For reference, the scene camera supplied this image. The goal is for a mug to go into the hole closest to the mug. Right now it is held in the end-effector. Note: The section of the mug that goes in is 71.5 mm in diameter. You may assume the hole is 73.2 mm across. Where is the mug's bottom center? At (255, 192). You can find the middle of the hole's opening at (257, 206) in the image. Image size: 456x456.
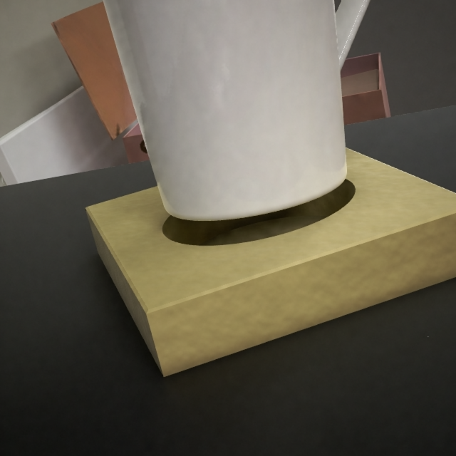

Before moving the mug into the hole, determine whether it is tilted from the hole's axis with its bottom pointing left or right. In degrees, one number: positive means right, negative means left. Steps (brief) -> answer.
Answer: Bottom at (255, 192)
50 mm back along its center line: (230, 58)
If it were straight, that would be at (226, 60)
The difference has a component of 3.9 px right
At about 2.82 px/mm, that's 3.9 / 2.82 = 1.4 mm
Its top leans asin(1.4 / 50) = 2° that way, so its bottom points left
=> -2
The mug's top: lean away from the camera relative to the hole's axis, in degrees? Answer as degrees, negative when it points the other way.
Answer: 3
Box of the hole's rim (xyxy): [162, 173, 355, 245]
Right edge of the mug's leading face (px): (346, 174)
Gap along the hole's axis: 5.4 mm
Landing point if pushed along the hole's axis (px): (258, 205)
